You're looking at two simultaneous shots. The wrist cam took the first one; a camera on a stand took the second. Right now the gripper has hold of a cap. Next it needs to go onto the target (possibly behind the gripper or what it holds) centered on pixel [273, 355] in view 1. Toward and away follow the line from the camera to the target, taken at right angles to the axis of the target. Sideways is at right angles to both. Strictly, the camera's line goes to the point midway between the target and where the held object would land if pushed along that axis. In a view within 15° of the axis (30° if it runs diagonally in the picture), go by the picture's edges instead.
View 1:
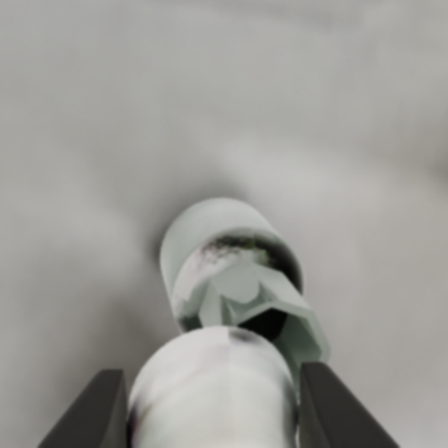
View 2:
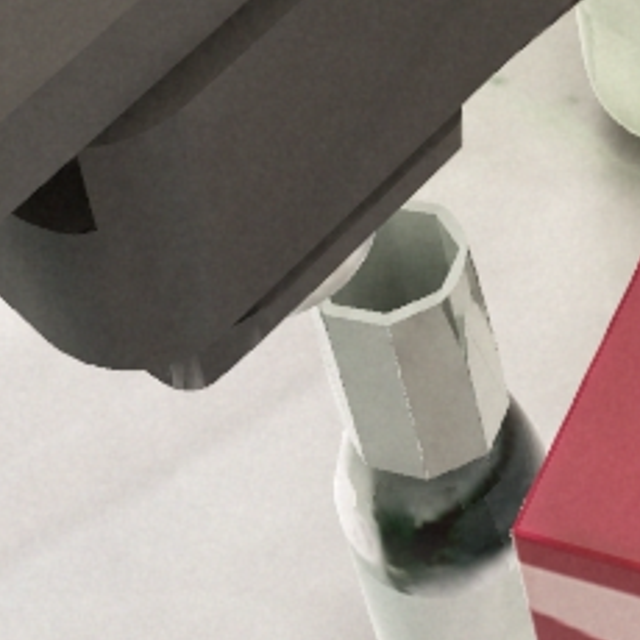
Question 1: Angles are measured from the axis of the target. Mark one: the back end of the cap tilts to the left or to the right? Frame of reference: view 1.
left
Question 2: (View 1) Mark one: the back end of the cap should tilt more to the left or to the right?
right
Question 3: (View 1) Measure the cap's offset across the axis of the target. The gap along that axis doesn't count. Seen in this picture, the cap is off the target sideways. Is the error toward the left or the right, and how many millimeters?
Toward the left, 10.4 mm
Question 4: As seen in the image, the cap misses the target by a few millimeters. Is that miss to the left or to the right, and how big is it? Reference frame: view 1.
To the left, 10.4 mm
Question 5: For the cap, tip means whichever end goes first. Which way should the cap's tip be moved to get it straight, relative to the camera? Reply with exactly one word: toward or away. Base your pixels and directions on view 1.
away
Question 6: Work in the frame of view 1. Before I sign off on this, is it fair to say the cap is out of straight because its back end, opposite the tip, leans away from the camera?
Yes
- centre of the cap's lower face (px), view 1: [210, 399]
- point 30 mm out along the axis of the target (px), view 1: [322, 443]
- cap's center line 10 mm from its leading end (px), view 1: [212, 438]
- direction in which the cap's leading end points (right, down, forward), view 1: [-0.02, -0.16, 0.99]
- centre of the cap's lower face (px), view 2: [272, 224]
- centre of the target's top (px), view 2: [384, 259]
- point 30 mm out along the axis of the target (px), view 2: [323, 23]
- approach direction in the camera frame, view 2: [0.26, 0.74, 0.62]
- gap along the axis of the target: 14.1 mm
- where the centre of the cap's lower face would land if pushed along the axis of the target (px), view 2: [304, 328]
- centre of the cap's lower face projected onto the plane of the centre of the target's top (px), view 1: [199, 362]
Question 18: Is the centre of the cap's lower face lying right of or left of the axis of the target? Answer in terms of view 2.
left
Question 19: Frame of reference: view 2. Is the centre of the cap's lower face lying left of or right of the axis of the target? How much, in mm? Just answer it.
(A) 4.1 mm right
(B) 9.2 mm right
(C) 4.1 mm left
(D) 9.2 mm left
D
